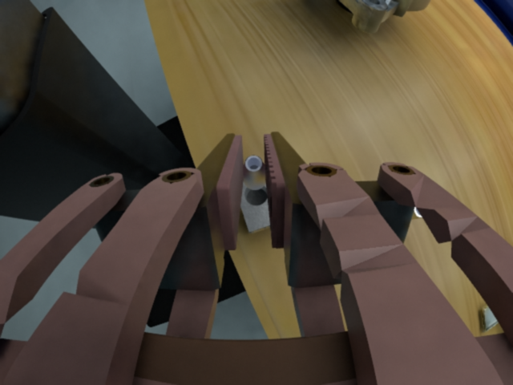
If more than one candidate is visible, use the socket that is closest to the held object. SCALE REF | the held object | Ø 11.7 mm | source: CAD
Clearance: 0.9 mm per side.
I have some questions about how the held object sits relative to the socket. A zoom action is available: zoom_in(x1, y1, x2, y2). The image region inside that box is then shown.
zoom_in(210, 140, 310, 240)
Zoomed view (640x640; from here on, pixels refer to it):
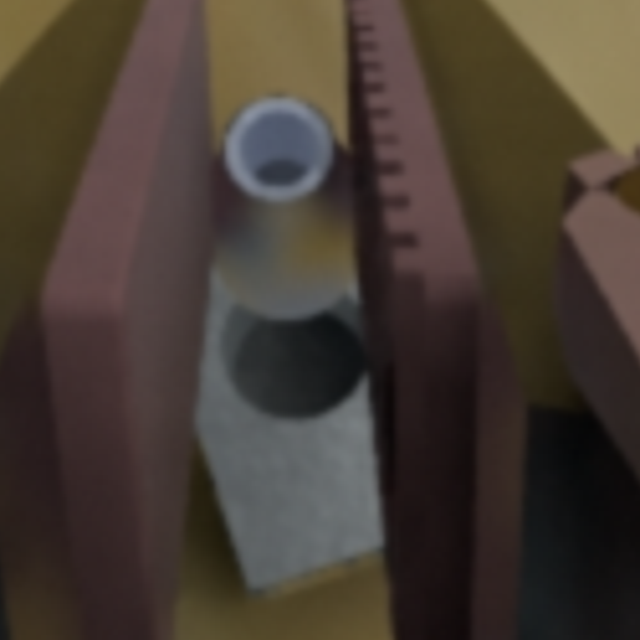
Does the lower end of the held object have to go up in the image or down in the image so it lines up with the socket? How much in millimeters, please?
4 mm down
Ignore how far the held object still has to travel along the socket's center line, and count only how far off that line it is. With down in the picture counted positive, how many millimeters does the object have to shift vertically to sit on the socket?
4 mm
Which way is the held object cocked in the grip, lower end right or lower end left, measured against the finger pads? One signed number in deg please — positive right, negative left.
-0.1
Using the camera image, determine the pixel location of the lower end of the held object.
(287, 247)
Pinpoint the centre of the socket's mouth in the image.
(295, 345)
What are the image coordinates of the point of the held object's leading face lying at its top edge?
(287, 175)
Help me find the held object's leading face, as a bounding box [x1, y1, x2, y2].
[213, 176, 362, 320]
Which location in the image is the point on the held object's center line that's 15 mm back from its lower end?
(283, 193)
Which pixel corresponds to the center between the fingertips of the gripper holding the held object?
(278, 100)
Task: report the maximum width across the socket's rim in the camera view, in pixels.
150
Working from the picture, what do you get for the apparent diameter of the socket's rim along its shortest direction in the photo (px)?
147
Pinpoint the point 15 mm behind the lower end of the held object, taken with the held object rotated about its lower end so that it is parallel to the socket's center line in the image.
(279, 194)
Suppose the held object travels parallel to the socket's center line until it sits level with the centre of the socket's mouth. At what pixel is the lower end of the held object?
(296, 302)
